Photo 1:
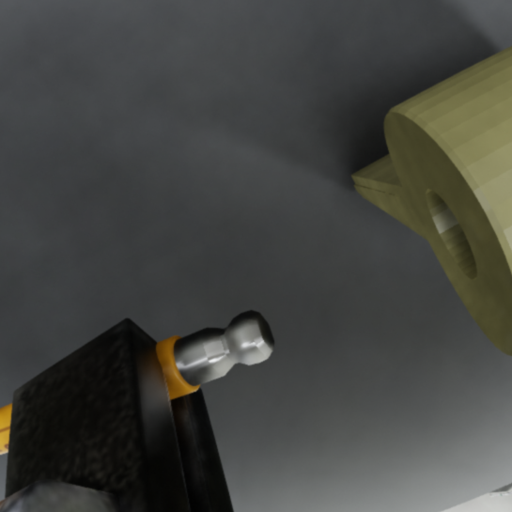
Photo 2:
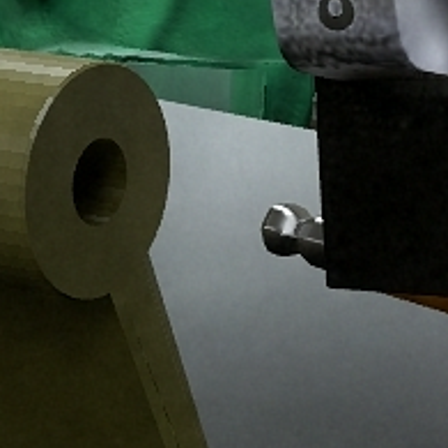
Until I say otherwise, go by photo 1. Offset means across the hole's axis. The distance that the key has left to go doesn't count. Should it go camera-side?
Yes.
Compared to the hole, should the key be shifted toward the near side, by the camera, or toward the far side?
Toward the near side, 3 mm.
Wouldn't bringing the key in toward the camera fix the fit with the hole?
Yes
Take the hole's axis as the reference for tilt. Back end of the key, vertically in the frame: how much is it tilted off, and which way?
5°, up
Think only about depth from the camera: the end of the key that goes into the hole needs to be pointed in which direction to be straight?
Away from the camera
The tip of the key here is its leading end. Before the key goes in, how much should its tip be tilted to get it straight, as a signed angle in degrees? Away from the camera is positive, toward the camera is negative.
+4°
